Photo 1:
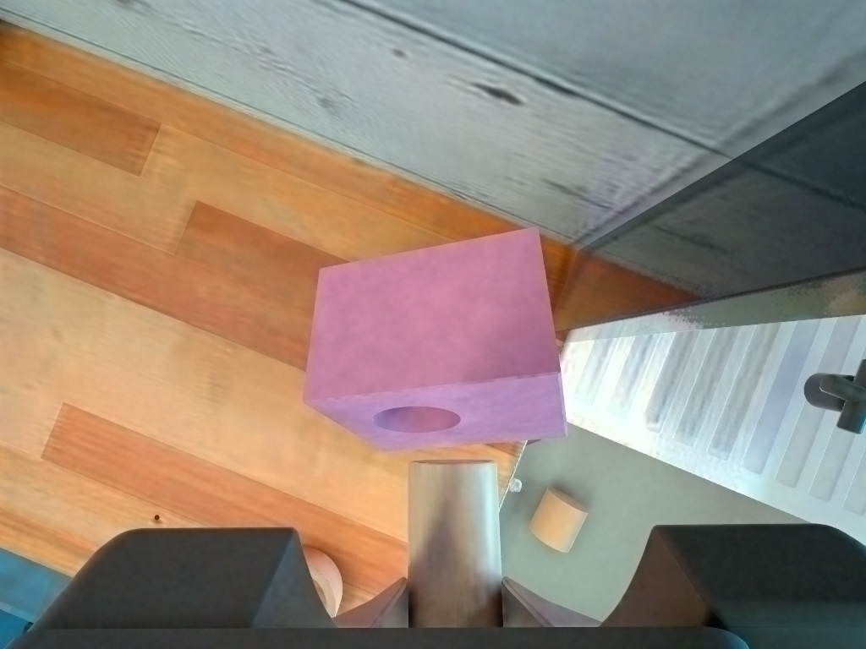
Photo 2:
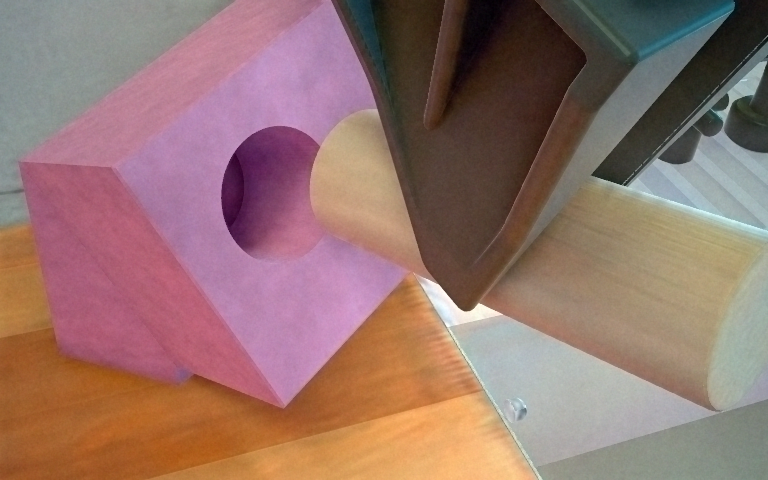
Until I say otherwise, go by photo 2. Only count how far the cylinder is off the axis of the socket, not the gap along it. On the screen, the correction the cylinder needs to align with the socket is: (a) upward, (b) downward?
(b) downward

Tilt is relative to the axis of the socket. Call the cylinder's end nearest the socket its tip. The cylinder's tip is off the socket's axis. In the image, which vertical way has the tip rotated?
Up

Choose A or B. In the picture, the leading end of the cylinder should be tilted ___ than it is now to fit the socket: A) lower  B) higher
A

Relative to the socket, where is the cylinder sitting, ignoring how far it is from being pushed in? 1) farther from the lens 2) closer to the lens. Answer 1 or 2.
1

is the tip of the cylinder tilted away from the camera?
no
